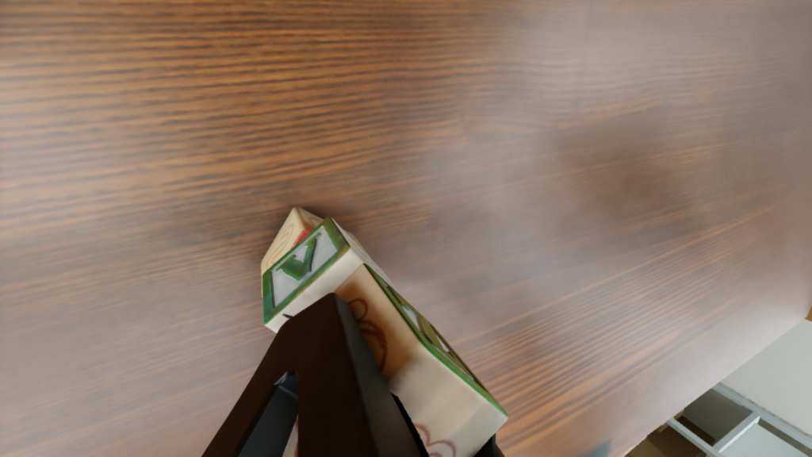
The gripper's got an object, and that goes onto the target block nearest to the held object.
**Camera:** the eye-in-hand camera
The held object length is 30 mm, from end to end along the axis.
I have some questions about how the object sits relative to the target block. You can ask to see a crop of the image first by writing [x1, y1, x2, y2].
[190, 197, 450, 457]
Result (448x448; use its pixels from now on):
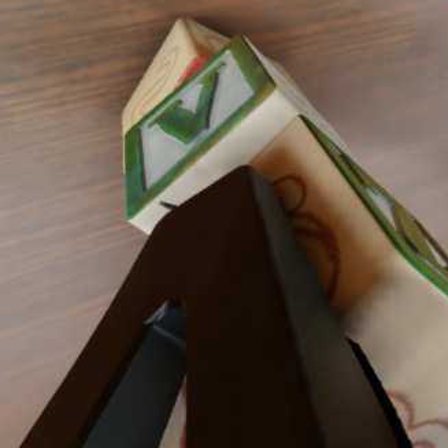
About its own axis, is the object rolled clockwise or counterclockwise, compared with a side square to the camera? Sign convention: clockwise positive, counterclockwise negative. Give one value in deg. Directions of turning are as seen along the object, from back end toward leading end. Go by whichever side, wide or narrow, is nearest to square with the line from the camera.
-22
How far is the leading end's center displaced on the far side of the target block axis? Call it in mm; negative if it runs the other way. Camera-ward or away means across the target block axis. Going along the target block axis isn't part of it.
-2
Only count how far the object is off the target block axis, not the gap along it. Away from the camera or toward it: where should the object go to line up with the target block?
Away from it
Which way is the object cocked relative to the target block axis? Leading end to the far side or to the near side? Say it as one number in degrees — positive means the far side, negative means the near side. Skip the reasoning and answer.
0
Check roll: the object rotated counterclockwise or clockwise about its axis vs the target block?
counterclockwise
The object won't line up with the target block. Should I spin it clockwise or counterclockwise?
Spin it 2° clockwise.
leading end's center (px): (287, 247)
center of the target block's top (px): (268, 208)
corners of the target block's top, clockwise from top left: (124, 223), (276, 86), (385, 196), (261, 313)
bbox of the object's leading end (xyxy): [119, 107, 419, 365]
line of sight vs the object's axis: 41°
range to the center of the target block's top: 9.4 cm
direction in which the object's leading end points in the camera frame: [-0.42, -0.32, 0.85]
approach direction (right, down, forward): [-0.40, -0.32, 0.86]
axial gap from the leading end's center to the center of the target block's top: 13 mm
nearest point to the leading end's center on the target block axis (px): (290, 261)
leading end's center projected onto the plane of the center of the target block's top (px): (265, 196)
